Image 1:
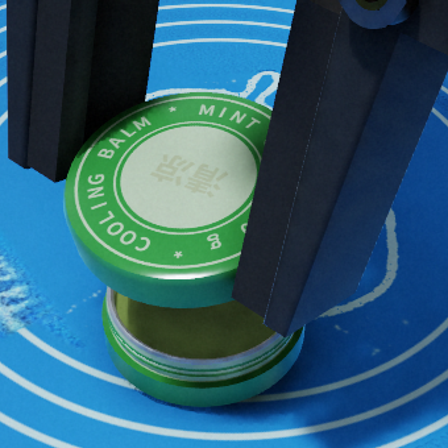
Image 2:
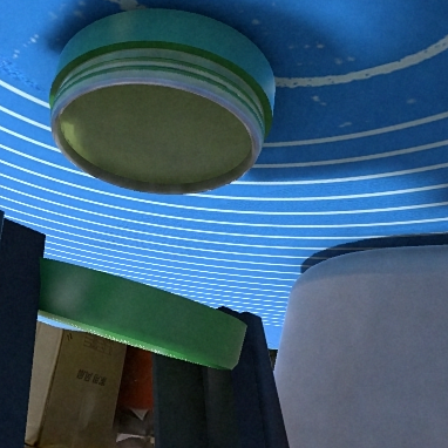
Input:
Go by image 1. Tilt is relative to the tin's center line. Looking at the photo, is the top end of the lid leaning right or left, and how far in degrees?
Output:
Left, 7°
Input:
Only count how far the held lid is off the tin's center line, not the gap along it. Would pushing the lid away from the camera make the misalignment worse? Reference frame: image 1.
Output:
No
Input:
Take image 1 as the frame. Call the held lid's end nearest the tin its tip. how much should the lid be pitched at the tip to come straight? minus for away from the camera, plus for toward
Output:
+7°
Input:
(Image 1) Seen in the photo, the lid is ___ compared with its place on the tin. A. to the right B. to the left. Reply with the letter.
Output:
B
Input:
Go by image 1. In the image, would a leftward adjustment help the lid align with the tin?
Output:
No
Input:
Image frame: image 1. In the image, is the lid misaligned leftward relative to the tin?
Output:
Yes
